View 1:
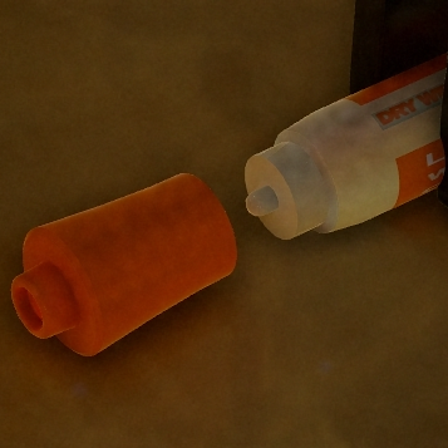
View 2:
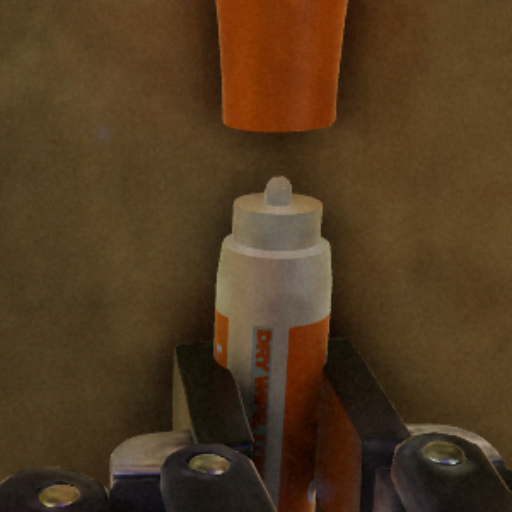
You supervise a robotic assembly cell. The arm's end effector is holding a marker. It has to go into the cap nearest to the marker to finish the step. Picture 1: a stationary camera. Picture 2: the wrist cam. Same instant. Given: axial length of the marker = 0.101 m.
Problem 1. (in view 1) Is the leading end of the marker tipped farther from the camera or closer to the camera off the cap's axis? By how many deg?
2° farther

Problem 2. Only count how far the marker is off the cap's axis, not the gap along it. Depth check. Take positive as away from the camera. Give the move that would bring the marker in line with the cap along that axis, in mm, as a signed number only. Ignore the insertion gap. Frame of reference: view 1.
-1.5

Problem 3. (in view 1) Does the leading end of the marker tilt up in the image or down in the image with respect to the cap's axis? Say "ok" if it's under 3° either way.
ok

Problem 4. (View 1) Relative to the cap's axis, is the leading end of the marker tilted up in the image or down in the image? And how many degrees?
1° up

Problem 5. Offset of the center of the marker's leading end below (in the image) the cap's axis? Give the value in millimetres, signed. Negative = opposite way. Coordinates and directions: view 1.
0.6
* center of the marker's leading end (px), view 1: [248, 208]
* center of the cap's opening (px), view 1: [203, 225]
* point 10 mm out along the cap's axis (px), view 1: [260, 197]
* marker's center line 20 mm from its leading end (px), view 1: [362, 156]
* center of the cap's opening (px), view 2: [278, 120]
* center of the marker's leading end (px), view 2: [279, 176]
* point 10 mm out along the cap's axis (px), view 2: [276, 191]
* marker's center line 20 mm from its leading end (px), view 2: [272, 307]
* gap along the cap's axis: 8.3 mm
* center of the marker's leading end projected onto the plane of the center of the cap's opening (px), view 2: [280, 118]
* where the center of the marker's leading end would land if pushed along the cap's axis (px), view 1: [200, 231]

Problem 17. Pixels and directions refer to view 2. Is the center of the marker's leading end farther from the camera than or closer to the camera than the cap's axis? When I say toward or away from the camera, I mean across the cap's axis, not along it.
farther

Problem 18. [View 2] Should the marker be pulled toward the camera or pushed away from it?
pulled
